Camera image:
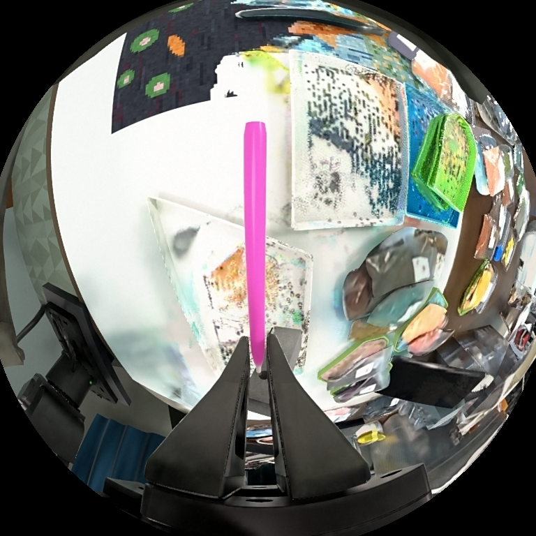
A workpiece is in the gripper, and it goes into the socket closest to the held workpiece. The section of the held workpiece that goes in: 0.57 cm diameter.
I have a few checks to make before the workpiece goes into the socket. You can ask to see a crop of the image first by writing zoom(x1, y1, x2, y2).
zoom(230, 310, 330, 410)
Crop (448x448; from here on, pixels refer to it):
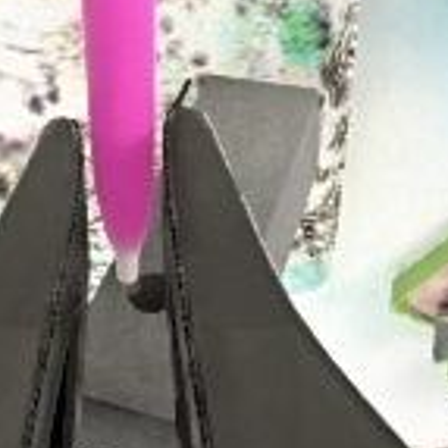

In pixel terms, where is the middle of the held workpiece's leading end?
(127, 274)

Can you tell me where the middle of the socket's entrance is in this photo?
(152, 292)

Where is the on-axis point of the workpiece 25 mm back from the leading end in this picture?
(123, 164)

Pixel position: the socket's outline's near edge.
(157, 312)

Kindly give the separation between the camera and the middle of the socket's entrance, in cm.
12.4 cm

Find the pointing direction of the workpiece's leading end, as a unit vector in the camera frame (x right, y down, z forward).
[-0.01, 0.88, 0.48]

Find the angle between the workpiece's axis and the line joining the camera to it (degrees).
31

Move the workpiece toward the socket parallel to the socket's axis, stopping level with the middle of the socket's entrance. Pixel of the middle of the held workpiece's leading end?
(130, 285)

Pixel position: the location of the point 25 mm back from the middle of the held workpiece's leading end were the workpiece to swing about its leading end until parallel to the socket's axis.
(99, 149)

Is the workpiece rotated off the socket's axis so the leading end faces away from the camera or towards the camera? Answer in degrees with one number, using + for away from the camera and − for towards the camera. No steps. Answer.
+7

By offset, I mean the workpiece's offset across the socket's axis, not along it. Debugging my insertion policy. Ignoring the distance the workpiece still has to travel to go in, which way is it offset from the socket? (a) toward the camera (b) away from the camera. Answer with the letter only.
b

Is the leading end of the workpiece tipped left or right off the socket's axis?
Left

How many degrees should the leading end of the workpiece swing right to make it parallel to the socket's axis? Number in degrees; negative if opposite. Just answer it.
+5
